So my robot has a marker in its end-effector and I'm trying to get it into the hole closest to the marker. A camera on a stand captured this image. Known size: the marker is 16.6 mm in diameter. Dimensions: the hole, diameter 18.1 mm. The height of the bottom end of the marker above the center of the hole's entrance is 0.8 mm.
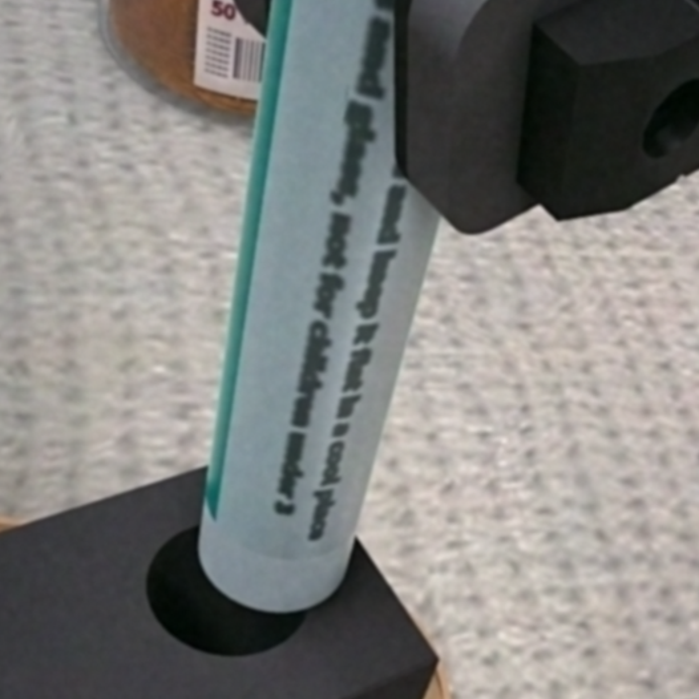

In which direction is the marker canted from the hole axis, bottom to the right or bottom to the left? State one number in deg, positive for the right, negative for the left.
-1
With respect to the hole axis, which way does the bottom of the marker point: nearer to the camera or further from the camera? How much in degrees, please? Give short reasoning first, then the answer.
If it were straight, the marker would be seen about 36° from end-on
It's seen about 39° from end-on
Its upper end leans 39 - 36 = 3° further from the camera, so its bottom points nearer to the camera
Answer: nearer, 3°
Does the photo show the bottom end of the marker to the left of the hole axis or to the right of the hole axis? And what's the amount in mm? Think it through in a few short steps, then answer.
Bottom at (273, 554), hole at (230, 586)
Gap along the axis ≈ 0.8 mm
Pushed straight in, it lands at (272, 558)
Its miss has a component of 37.4 px to the right
Scale that way ≈ 9.05 px/mm
Offset = 37.4 / 9.05 = 4.1 mm
Answer: right, 4.1 mm
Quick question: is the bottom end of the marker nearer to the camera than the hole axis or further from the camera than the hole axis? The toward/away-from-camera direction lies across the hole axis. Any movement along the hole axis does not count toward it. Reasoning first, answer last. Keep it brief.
Bottom at (273, 554), hole at (230, 586)
Gap along the axis ≈ 0.8 mm
Pushed straight in, it lands at (272, 558)
Its miss has a component of 34.3 px further from the camera
Scale that way ≈ 7.26 px/mm
Offset = 34.3 / 7.26 = 4.7 mm
Answer: further
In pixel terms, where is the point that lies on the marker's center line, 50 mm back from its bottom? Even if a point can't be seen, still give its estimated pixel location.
(347, 192)
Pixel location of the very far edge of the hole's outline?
(241, 522)
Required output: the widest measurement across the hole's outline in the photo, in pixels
166 px
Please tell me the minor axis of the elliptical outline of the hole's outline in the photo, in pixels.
134 px
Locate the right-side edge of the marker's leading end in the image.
(345, 567)
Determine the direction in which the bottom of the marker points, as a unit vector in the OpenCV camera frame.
[-0.28, 0.59, 0.76]
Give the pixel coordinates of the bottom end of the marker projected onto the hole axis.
(230, 583)
